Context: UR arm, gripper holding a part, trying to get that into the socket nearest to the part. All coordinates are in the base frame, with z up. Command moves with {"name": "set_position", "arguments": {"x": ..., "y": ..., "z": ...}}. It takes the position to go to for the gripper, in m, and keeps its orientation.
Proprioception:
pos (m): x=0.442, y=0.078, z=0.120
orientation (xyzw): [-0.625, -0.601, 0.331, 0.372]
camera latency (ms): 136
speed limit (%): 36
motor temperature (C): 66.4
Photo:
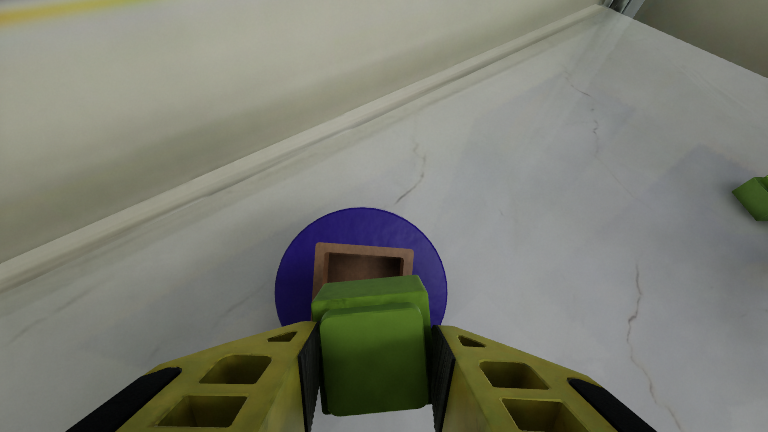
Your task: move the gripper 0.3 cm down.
{"name": "set_position", "arguments": {"x": 0.442, "y": 0.078, "z": 0.117}}
